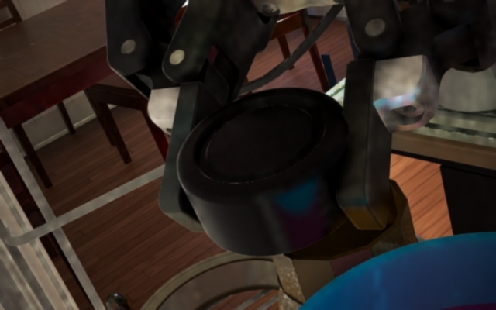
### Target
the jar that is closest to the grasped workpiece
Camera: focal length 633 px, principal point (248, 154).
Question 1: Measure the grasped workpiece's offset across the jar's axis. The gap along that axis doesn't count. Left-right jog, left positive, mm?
-11.5 mm
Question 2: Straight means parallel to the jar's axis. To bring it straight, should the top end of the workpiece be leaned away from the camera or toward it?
Lean it 8 degrees away from the camera.
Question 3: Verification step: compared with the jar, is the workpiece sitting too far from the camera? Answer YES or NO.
YES
